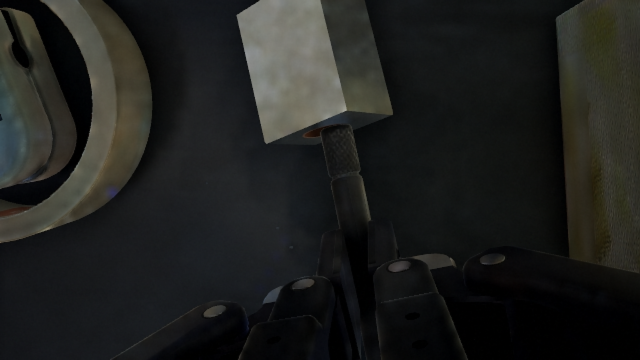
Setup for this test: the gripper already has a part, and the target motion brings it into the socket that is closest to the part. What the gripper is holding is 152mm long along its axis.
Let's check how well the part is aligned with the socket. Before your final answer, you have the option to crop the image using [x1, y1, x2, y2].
[260, 80, 420, 240]
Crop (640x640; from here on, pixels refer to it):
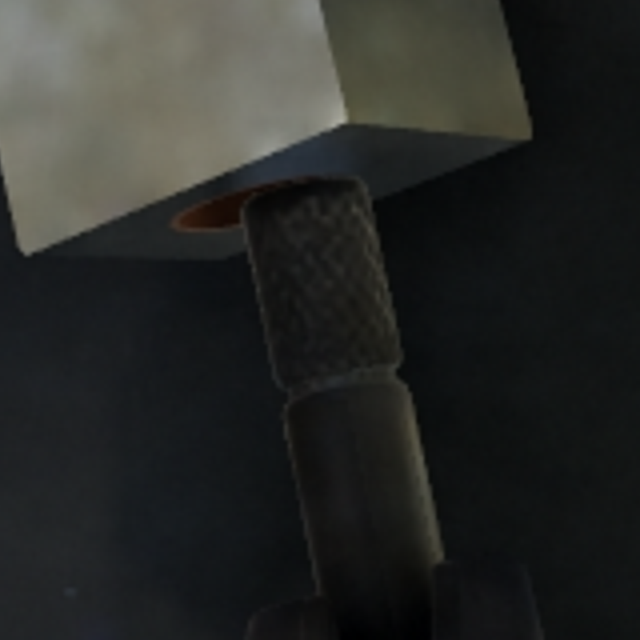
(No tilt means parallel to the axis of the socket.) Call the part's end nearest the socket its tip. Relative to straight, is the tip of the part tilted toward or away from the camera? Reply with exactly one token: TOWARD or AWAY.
TOWARD
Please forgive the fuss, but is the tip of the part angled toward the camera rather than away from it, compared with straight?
Yes
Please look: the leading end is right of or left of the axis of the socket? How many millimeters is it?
right, 2.8 mm
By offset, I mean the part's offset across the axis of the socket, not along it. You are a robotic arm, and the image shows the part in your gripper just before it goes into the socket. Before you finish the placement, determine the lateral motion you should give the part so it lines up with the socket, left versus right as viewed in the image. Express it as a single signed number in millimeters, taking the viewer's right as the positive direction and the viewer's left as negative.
-2.8 mm
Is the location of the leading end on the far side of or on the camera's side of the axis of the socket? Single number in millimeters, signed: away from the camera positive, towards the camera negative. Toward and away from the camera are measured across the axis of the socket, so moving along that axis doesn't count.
-8.3
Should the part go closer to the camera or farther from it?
Farther
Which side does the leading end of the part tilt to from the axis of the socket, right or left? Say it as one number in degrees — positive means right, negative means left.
2
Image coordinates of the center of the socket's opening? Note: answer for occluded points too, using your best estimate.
(265, 203)
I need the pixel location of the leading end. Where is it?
(301, 188)
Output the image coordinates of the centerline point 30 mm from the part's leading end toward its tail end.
(386, 603)
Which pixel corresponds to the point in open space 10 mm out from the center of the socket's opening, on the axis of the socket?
(295, 332)
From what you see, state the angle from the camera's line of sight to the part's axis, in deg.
81 deg
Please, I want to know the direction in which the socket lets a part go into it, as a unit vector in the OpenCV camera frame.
[-0.23, -0.97, 0.13]
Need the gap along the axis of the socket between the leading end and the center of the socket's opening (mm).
1.3 mm
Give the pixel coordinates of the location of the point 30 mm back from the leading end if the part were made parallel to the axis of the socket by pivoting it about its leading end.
(400, 600)
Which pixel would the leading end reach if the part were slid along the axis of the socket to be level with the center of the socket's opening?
(297, 170)
